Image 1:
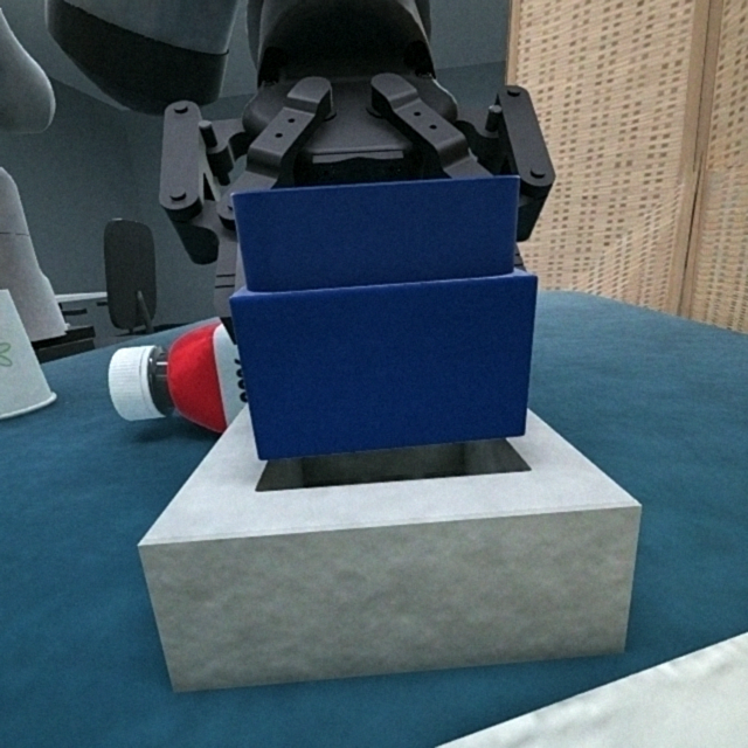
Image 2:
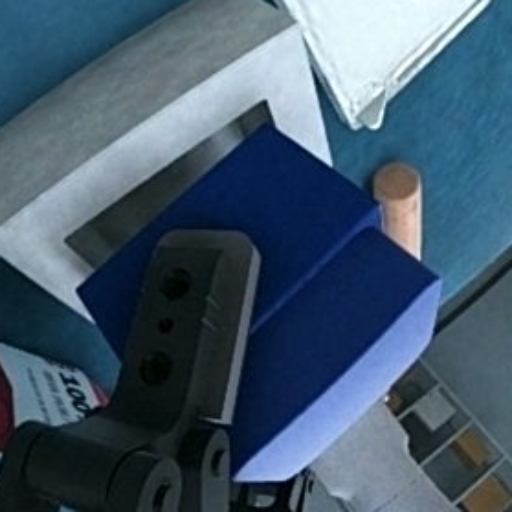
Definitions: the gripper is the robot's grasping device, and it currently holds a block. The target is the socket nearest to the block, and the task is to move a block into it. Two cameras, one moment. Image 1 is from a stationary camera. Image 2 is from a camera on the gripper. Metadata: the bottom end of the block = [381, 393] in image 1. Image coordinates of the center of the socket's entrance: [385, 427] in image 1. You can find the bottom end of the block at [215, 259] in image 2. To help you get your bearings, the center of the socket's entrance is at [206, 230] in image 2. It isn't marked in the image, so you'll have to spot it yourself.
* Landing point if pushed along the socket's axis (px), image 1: [383, 424]
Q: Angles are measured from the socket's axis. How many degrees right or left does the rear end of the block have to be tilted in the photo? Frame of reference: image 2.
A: 7° left.
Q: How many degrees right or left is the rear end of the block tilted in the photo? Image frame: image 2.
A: 7° right.
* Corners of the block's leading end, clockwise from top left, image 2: [72, 289], [266, 119], [311, 236], [178, 358]
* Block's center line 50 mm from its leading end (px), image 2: [334, 380]
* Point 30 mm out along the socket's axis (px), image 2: [259, 302]
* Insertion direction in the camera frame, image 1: [0.06, 0.96, 0.26]
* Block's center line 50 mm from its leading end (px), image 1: [371, 219]
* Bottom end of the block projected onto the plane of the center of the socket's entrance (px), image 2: [198, 236]
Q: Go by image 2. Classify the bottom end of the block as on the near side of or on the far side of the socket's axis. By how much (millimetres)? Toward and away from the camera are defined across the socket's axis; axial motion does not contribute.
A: Far side, 0.4 mm
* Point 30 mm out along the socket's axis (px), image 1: [379, 330]
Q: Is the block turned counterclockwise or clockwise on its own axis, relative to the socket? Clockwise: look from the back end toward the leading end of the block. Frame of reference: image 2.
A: Counterclockwise
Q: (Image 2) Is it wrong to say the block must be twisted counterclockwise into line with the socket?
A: Yes
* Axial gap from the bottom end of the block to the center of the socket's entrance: 10.1 mm
